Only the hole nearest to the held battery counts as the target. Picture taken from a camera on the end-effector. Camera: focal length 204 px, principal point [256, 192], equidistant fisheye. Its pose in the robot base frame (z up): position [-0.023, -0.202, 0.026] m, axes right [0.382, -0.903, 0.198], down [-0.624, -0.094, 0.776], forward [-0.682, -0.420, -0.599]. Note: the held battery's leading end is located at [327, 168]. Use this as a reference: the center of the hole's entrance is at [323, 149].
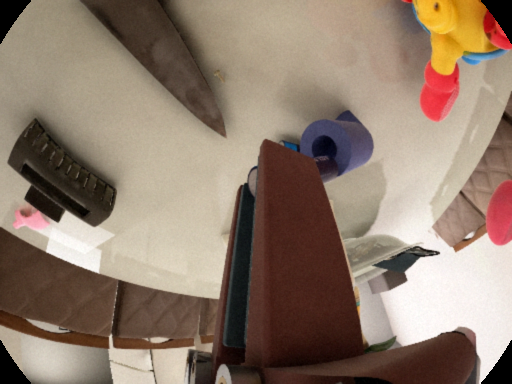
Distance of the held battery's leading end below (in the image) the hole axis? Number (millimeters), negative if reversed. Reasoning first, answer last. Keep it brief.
Leading end at [327, 168], hole at [323, 149]
Gap along the axis ≈ 7.3 mm
Pushed straight in, it lands at [333, 166]
Its miss has a component of 18.9 px toward the bottom of the picture
Scale that way ≈ 1.77 px/mm
Offset = 18.9 / 1.77 = 10.7 mm
=> 10.7
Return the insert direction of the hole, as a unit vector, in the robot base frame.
[0.00, -0.90, -0.43]
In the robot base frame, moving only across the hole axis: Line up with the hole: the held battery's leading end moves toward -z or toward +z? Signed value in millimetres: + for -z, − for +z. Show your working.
Move toward the bottom of the picture ≈ -10.7 mm, along [-0.54, -0.36, 0.76]
Move away from the viewer ≈ 2.9 mm, along [-0.84, 0.23, -0.49]
z: -10.7 × 0.76 + 2.9 × -0.49 = -9.6 mm
=> 9.6
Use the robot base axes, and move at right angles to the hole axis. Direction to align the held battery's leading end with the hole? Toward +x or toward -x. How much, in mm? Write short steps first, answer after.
Move toward the bottom of the picture ≈ -10.7 mm, along [-0.54, -0.36, 0.76]
Move away from the viewer ≈ 2.9 mm, along [-0.84, 0.23, -0.49]
x: -10.7 × -0.54 + 2.9 × -0.84 = 3.3 mm
=> +x, 3.3 mm
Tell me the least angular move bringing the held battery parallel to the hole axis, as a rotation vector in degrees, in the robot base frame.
[3, 0, 0]
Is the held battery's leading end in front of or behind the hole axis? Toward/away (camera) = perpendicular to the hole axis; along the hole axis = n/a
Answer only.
in front
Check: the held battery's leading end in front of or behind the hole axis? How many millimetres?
in front, 2.9 mm
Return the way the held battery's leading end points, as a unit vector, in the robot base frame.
[-0.01, -0.93, -0.38]
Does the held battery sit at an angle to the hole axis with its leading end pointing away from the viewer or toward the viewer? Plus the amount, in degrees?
toward, 1°
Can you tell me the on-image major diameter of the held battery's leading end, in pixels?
26 px
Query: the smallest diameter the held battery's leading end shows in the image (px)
22 px
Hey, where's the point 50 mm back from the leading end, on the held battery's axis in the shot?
[256, 185]
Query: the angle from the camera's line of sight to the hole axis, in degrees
29°
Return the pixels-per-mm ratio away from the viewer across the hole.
1.5
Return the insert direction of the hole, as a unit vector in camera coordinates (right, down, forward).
[0.73, -0.25, 0.64]
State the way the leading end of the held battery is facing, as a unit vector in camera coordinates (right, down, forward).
[0.76, -0.20, 0.62]
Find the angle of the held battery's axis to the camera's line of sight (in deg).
31°
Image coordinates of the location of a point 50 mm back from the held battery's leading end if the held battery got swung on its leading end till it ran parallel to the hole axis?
[260, 192]
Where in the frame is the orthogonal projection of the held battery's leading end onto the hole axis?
[317, 150]
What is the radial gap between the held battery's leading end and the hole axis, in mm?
11.1 mm
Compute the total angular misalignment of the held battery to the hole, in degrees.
3°
